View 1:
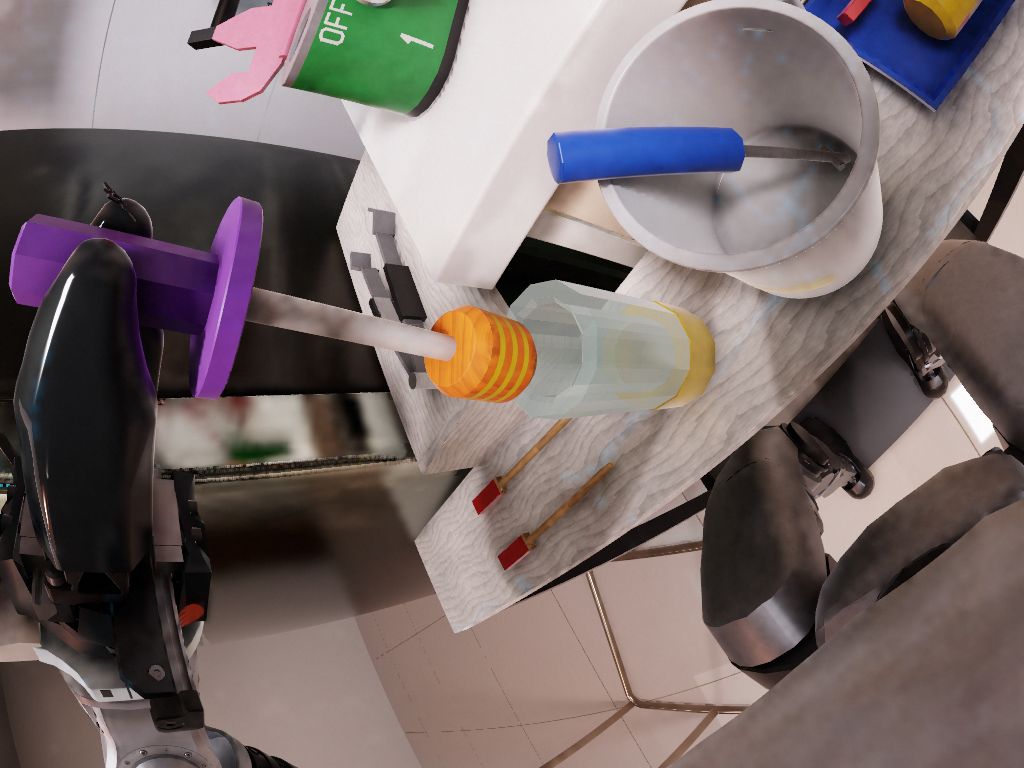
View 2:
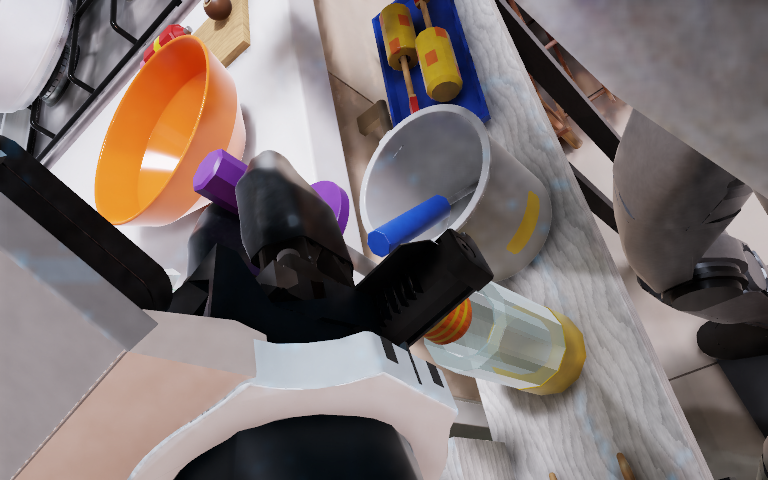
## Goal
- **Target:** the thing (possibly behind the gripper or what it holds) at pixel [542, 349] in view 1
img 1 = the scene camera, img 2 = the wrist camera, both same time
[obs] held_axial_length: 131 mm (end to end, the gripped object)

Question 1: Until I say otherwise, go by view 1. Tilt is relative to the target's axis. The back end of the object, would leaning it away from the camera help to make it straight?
Yes
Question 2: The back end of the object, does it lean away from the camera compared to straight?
No
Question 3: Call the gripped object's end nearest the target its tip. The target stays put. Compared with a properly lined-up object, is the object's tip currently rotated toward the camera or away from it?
The tip is rotated 8° away from the camera.
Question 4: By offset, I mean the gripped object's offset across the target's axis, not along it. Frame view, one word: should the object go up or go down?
up
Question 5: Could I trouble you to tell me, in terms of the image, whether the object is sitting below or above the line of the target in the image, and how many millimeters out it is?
Below, 5 mm
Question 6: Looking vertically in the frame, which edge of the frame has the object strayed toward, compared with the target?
The bottom edge
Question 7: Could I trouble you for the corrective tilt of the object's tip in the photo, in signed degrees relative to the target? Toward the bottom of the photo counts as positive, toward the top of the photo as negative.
-8°
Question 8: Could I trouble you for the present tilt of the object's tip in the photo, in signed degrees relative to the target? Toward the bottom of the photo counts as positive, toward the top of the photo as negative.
+8°
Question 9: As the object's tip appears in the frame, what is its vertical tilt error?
Tip tilted down
